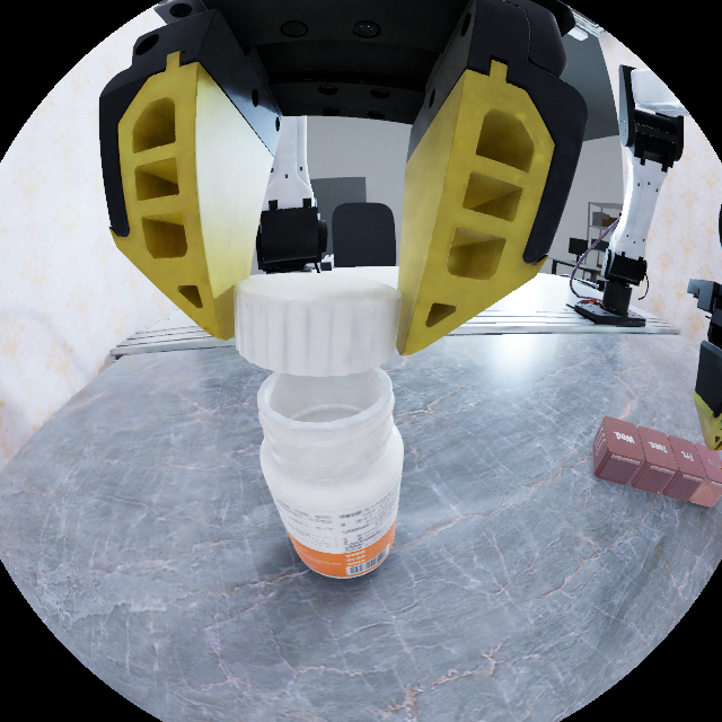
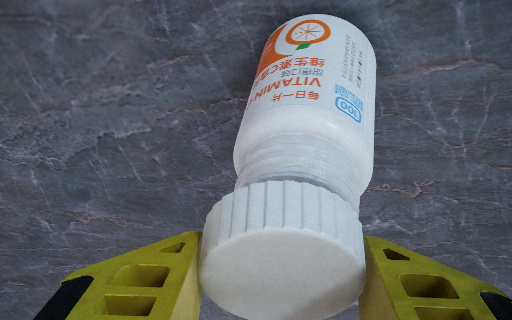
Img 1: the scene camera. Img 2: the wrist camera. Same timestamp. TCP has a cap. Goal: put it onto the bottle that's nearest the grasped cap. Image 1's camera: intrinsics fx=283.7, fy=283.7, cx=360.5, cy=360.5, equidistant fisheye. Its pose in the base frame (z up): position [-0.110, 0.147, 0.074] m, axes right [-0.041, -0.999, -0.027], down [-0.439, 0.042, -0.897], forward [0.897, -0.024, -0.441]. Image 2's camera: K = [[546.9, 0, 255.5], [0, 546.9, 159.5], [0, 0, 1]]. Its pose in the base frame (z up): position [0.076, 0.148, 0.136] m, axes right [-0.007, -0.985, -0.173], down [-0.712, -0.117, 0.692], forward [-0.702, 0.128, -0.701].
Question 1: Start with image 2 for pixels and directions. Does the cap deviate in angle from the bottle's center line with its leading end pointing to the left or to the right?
Left
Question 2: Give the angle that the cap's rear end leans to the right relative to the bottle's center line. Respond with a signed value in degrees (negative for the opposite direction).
7.2
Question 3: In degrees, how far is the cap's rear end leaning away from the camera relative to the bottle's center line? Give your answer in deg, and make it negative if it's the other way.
-1.8
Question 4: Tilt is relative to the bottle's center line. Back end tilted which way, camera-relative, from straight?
Toward the camera.
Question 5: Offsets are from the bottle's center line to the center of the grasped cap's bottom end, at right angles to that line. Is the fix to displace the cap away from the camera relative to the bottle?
Yes
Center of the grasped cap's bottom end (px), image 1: (315, 339)
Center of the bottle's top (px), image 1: (323, 385)
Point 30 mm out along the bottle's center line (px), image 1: (313, 268)
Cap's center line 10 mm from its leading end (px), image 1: (317, 302)
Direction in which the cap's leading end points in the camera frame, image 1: [-0.10, 0.90, 0.41]
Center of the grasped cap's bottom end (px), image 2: (282, 235)
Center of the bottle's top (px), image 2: (292, 218)
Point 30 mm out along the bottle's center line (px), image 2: (277, 311)
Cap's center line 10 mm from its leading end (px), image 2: (282, 266)
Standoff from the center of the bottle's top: 0.0108 m
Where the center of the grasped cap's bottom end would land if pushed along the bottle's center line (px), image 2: (287, 204)
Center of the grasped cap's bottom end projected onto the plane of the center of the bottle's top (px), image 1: (319, 375)
